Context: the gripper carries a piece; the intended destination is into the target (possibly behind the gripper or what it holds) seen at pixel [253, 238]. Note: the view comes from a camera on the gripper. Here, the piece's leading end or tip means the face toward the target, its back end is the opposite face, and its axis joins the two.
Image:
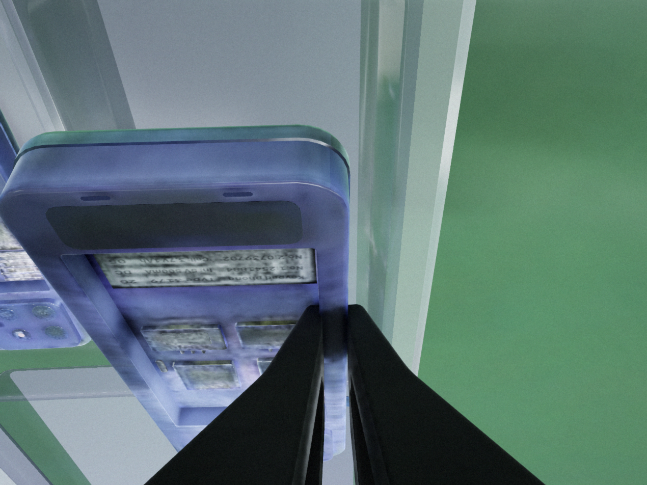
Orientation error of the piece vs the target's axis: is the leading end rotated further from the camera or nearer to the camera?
nearer
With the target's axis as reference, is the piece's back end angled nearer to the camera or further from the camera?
further
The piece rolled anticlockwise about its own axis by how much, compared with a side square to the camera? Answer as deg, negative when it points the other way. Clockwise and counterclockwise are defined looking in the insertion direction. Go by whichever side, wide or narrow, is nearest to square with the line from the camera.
10
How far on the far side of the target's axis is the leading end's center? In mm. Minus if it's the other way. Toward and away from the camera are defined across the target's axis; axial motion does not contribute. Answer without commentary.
-1.2
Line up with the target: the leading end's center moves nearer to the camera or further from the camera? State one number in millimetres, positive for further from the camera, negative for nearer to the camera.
1.2
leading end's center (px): (247, 326)
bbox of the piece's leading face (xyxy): [39, 121, 359, 420]
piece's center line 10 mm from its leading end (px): (244, 362)
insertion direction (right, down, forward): [-0.03, -0.68, 0.74]
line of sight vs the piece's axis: 60 degrees
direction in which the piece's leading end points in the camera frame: [-0.02, -0.78, 0.62]
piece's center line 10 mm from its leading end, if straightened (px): (244, 358)
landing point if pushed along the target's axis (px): (256, 235)
